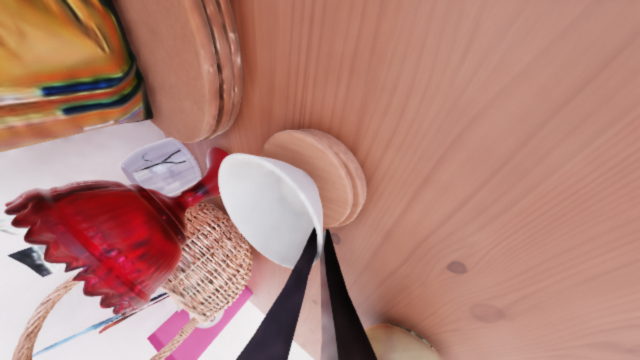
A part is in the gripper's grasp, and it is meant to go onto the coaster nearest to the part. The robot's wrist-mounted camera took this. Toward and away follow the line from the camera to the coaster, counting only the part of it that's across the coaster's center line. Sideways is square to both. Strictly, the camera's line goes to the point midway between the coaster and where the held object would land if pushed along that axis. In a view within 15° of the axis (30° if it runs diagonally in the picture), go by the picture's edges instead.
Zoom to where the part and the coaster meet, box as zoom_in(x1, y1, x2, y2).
zoom_in(230, 90, 410, 270)
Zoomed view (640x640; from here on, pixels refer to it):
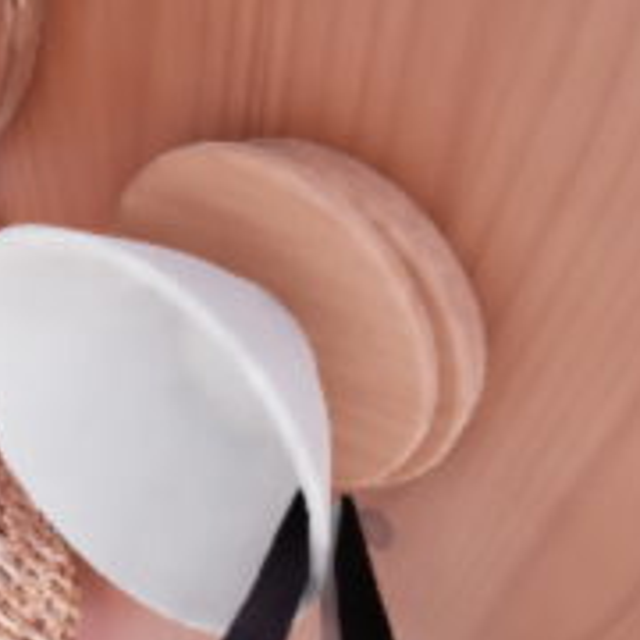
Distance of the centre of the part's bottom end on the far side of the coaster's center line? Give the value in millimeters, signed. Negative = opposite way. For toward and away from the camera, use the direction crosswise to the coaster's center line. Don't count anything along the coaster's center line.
+1.7
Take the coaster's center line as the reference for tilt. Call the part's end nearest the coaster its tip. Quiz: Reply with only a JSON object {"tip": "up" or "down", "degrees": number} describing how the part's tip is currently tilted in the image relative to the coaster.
{"tip": "down", "degrees": 2}
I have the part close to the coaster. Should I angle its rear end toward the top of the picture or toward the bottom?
Bottom
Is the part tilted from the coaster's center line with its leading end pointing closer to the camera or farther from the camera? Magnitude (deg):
Farther, 4°
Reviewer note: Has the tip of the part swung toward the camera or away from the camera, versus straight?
The tip has swung 4° away from the camera.
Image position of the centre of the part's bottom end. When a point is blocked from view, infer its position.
(241, 354)
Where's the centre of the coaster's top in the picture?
(249, 339)
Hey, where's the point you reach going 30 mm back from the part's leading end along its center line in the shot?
(149, 428)
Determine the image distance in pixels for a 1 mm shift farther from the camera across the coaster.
2.7
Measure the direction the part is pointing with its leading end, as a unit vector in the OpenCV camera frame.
[0.51, -0.44, 0.74]
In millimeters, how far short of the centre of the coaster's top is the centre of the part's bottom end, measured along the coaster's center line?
3.3 mm
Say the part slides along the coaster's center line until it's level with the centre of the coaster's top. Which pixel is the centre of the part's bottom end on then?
(250, 346)
